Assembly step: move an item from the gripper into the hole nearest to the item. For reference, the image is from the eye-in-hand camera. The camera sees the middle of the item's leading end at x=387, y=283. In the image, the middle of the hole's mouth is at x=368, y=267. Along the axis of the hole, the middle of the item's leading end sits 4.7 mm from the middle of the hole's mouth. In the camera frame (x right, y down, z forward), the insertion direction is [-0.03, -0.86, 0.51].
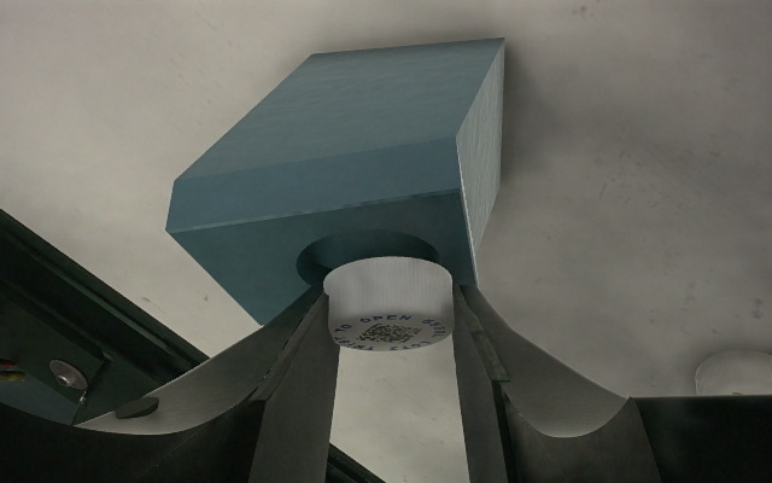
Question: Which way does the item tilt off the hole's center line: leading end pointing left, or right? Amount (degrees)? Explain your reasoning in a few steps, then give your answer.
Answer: Leading end at x=387, y=283
10 mm back along its center line: x=389, y=323
If it were straight, that would be at x=389, y=322
The difference has a component of 0.0 px right
At about 4.38 px/mm, that's 0.0 / 4.38 = 0.0 mm
Its back end leans asin(0.0 / 10) = 0° that way
Answer: 0°
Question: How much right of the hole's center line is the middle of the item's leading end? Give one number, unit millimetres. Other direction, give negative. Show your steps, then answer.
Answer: Leading end at x=387, y=283, hole at x=368, y=267
Gap along the axis ≈ 4.7 mm
Pushed straight in, it lands at x=387, y=265
Its miss has a component of 18.3 px right
Scale that way ≈ 4.16 px/mm
Offset = 18.3 / 4.16 = 4.4 mm
Answer: 4.4
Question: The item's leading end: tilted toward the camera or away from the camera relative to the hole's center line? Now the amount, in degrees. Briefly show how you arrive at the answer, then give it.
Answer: If it were straight, the item would be seen about 63° from end-on
It's seen about 68° from end-on
Its back end leans 68 - 63 = 5° away from the camera, so its leading end points toward the camera
Answer: Toward, 5°
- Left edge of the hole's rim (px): x=296, y=269
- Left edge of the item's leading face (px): x=323, y=285
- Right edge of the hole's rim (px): x=440, y=265
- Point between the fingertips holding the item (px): x=388, y=281
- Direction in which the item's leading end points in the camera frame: [-0.03, -0.90, 0.44]
